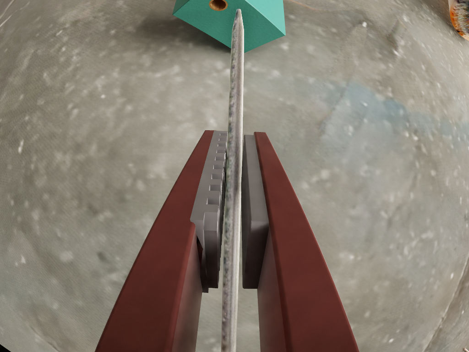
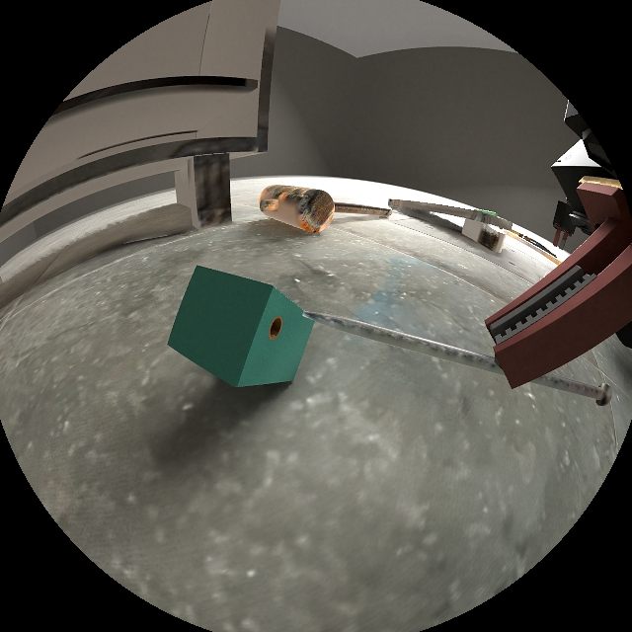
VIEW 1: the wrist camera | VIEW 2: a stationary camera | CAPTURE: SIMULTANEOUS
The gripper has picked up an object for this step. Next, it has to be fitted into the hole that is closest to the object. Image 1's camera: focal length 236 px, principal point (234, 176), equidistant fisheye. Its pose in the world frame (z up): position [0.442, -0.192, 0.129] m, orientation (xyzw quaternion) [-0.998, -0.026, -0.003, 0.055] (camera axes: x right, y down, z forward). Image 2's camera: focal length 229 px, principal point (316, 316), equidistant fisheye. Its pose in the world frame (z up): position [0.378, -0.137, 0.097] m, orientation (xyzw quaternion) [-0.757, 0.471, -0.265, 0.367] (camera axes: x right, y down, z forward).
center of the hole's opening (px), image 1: (218, 4)
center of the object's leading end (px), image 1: (238, 10)
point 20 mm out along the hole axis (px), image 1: (214, 33)
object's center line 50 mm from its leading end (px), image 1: (236, 101)
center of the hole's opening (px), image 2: (275, 328)
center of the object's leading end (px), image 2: (303, 313)
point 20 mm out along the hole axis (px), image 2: (327, 346)
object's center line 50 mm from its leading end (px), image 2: (437, 349)
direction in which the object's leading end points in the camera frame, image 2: [-0.92, -0.25, 0.31]
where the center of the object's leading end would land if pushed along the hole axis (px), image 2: (289, 309)
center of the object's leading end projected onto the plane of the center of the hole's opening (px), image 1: (239, 2)
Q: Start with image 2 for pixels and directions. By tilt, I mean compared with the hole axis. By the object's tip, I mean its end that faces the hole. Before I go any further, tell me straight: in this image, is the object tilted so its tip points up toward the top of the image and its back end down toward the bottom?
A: No
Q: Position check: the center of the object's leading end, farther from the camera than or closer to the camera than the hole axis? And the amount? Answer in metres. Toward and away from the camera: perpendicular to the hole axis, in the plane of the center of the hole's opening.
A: farther, 0.0061 m
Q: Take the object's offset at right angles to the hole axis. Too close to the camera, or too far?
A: Too far.
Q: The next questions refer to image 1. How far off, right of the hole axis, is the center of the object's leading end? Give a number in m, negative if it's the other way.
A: 0.0099
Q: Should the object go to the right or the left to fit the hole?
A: It should go to the left.
